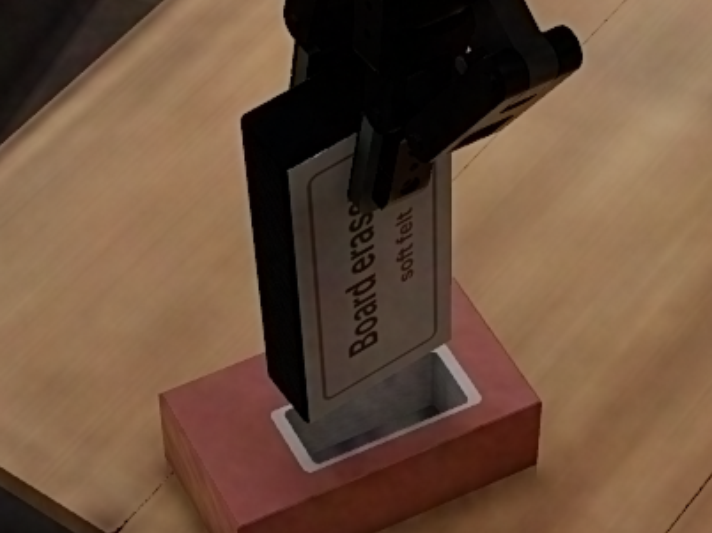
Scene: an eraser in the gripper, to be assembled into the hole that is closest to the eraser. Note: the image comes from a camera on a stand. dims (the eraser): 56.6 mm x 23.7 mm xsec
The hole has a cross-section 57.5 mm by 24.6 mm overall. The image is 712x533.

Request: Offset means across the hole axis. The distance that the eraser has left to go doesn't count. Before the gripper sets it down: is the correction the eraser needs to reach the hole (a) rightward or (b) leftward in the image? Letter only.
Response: a

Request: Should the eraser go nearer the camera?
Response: No

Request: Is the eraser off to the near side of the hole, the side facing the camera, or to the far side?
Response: near

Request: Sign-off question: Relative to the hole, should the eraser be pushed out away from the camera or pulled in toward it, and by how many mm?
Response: Out away from the camera, 7.7 mm

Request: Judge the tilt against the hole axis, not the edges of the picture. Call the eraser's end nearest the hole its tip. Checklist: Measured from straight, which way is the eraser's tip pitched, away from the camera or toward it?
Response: The tip is pitched 6° away from the camera.

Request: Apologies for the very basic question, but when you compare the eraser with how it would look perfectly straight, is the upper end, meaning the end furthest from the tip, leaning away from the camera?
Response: No

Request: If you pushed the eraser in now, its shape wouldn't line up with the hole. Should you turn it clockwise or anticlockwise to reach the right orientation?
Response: Turn it clockwise.

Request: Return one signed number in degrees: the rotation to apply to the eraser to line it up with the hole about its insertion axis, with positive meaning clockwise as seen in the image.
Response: 7

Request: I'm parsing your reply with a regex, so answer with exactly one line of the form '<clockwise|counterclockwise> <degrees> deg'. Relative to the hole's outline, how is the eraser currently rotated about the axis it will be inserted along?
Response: counterclockwise 7 deg
